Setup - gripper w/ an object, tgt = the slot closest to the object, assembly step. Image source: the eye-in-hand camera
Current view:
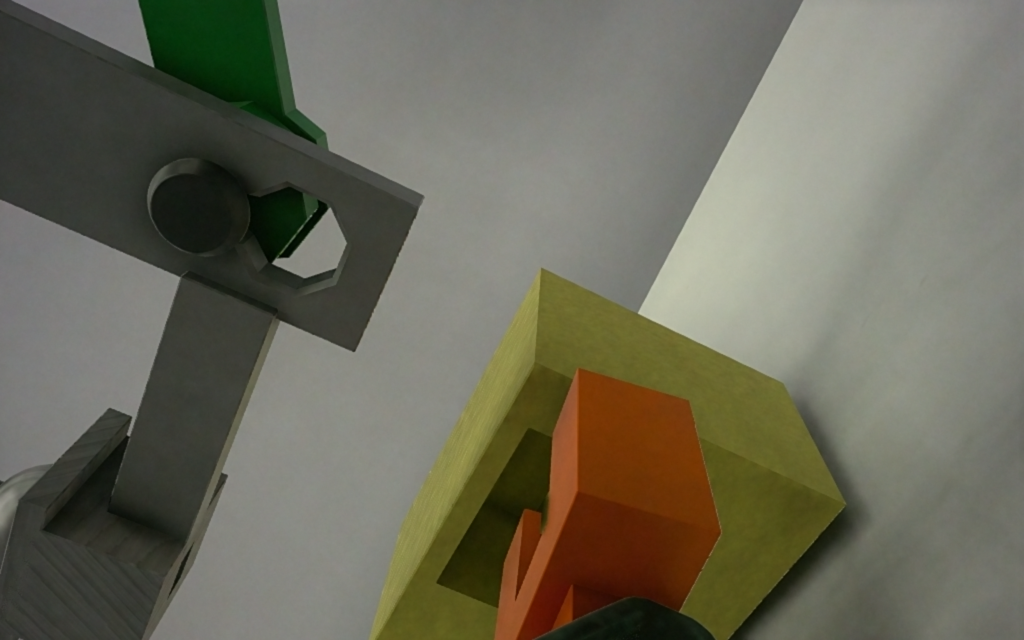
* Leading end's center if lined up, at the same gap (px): x=522, y=596
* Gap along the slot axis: 20.4 mm

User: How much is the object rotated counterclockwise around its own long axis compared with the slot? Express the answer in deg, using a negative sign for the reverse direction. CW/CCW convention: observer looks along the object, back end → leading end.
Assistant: 10

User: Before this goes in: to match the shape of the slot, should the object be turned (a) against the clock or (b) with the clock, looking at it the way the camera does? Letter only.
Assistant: b

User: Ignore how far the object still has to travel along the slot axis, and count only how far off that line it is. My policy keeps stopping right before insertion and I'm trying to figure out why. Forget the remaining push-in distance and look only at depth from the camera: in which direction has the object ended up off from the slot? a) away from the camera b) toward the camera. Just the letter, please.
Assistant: b

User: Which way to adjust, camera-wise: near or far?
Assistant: Far.
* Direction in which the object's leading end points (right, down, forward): [0.08, -0.42, 0.90]
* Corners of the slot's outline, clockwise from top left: x=528, y=427, x=626, y=470, x=524, y=619, x=435, y=583
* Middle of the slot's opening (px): x=526, y=529
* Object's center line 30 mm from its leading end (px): x=593, y=606
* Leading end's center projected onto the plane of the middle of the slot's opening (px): x=587, y=427
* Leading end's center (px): x=590, y=486
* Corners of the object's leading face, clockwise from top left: x=577, y=366, x=690, y=399, x=601, y=590, x=503, y=562

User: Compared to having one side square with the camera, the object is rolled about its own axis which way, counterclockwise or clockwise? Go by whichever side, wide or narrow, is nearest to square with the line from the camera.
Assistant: Clockwise

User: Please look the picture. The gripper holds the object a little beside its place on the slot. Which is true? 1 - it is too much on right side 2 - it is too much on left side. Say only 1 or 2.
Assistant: 1

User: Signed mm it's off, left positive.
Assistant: -13.4 mm
